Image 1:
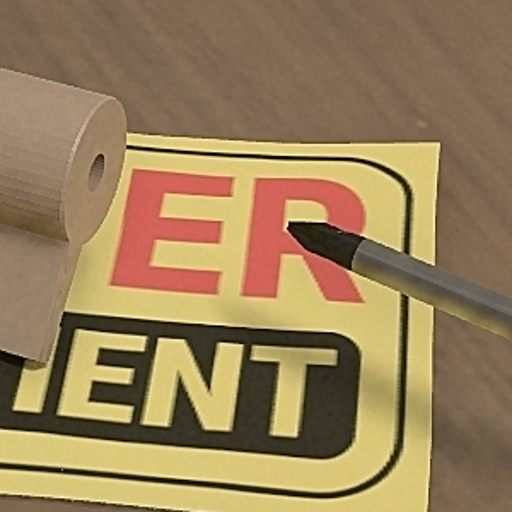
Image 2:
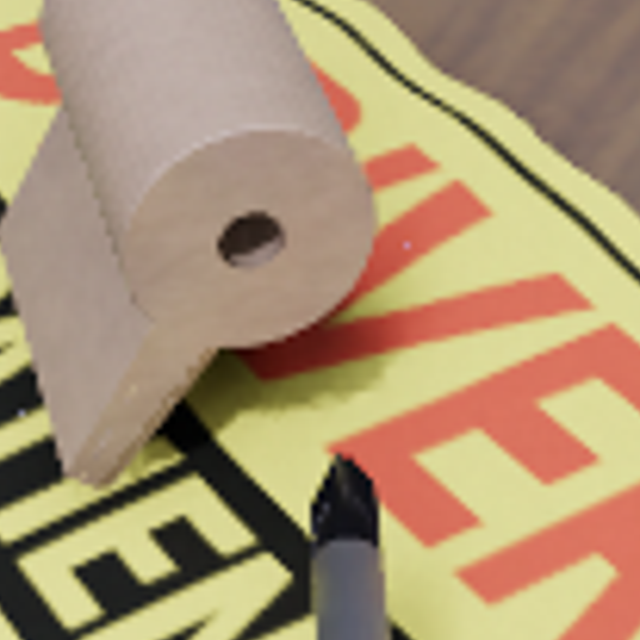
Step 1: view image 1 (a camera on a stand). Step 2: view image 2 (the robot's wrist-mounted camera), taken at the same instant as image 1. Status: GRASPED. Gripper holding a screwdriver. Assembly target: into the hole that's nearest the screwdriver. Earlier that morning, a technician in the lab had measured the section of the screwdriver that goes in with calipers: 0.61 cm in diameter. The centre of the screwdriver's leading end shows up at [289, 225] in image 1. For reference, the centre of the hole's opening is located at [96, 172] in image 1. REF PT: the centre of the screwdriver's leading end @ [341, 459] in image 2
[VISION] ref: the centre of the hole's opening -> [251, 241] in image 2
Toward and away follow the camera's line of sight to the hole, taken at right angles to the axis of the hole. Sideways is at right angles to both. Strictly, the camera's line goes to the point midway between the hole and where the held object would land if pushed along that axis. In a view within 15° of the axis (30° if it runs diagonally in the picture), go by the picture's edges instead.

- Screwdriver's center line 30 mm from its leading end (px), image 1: [447, 292]
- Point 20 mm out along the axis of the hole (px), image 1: [206, 202]
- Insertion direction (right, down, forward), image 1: [-0.93, -0.25, 0.27]
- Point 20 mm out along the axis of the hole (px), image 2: [302, 361]
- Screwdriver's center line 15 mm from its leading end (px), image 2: [347, 573]
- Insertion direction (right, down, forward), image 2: [-0.21, -0.59, 0.78]
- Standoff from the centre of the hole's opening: 0.0347 m
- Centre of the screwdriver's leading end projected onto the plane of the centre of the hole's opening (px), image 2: [248, 241]
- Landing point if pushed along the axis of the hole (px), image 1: [95, 172]
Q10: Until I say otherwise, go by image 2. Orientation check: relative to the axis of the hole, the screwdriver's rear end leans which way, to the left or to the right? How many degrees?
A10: Left, 12 degrees
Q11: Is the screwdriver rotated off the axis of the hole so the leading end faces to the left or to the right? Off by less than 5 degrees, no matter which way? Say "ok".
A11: Right
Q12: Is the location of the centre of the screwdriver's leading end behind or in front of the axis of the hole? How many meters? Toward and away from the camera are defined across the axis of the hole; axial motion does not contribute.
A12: In front, 0.0002 m
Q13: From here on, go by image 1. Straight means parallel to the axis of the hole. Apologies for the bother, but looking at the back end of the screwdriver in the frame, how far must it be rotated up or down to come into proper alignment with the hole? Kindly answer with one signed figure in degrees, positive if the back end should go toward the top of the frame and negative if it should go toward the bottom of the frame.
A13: +7°
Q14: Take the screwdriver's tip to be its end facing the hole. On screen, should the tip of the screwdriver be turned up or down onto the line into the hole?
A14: down
